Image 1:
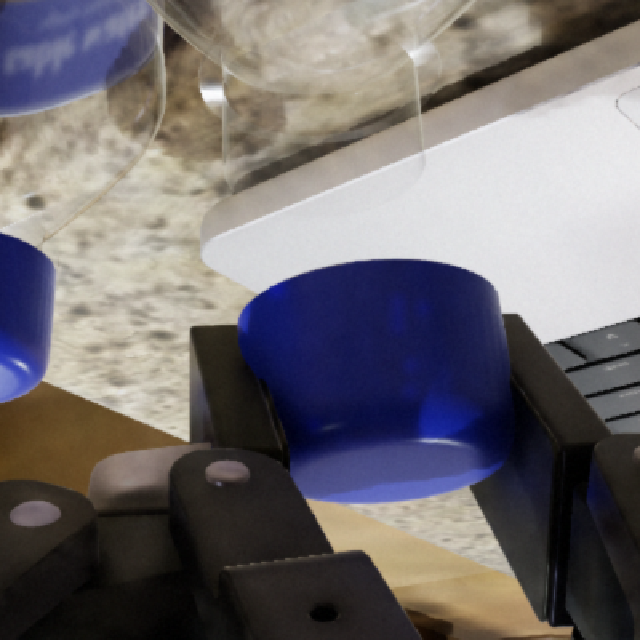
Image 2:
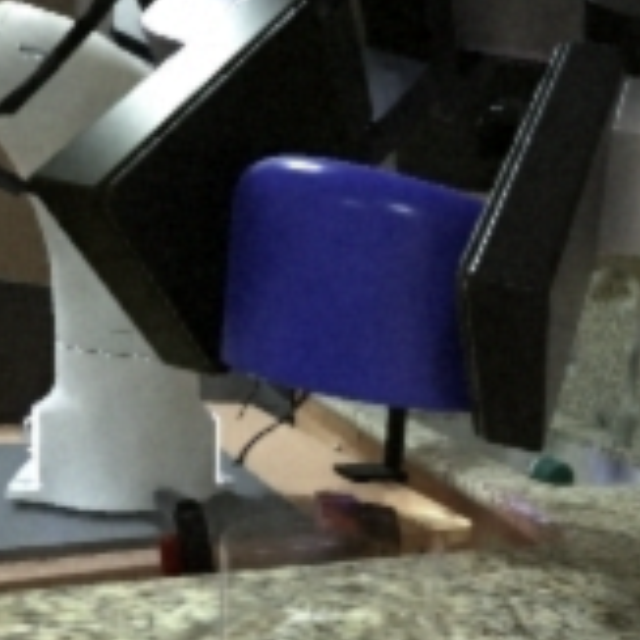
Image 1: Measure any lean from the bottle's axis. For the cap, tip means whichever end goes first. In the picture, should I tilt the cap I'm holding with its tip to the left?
No

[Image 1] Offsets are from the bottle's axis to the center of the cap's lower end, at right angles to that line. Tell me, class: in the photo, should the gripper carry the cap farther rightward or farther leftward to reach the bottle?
It should carry it farther leftward.

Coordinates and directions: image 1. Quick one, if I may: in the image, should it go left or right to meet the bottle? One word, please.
left

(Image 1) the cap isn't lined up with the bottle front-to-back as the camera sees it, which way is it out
back, away from the camera

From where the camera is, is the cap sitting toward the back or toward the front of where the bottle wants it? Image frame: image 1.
back
